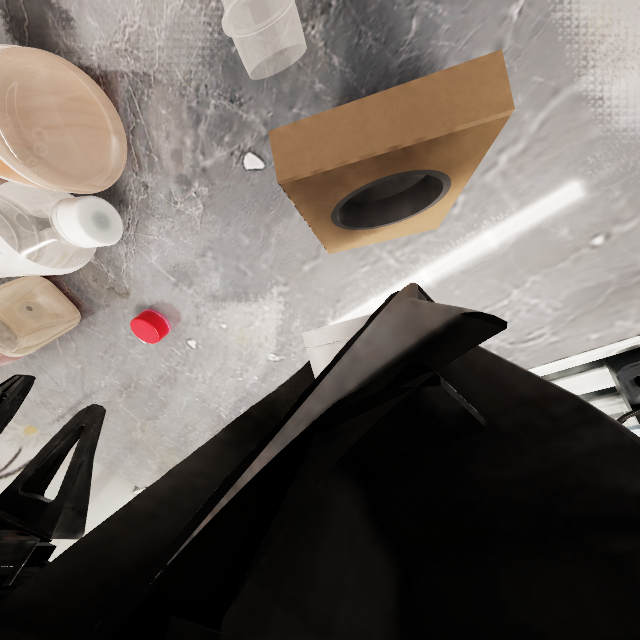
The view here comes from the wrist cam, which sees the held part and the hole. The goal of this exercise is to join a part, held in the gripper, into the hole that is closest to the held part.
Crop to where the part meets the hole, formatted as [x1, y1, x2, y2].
[100, 70, 480, 450]
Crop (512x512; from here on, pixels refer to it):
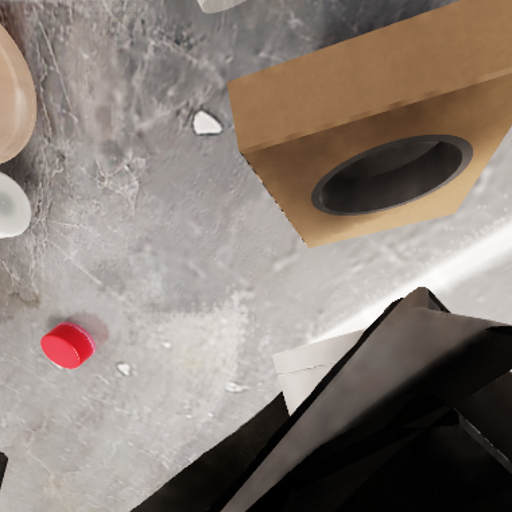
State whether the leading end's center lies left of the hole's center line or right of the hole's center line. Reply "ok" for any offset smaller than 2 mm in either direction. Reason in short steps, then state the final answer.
Leading end at (340, 336), hole at (387, 183)
Gap along the axis ≈ 34.9 mm
Pushed straight in, it lands at (312, 184)
Its miss has a component of 74.9 px left
Scale that way ≈ 4.39 px/mm
Offset = 74.9 / 4.39 = 17.1 mm
So: Left
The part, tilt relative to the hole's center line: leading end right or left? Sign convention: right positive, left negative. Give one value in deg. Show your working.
Leading end at (340, 336)
10 mm back along its center line: (352, 380)
If it were straight, that would be at (348, 381)
The difference has a component of 4.1 px right
At about 4.57 px/mm, that's 4.1 / 4.57 = 0.9 mm
Its back end leans asin(0.9 / 10) = 5° that way, so its leading end points left
So: -5
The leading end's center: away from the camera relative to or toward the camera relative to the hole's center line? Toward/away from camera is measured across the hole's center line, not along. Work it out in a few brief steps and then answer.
Leading end at (340, 336), hole at (387, 183)
Gap along the axis ≈ 34.9 mm
Pushed straight in, it lands at (312, 184)
Its miss has a component of 19.5 px toward the camera
Scale that way ≈ 1.8 px/mm
Offset = 19.5 / 1.8 = 10.8 mm
So: Toward
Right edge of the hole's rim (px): (461, 163)
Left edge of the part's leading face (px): (275, 354)
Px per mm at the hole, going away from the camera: 1.7
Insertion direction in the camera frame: [-0.18, -0.98, 0.04]
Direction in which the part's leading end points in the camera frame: [-0.26, -0.96, 0.05]
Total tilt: 5°
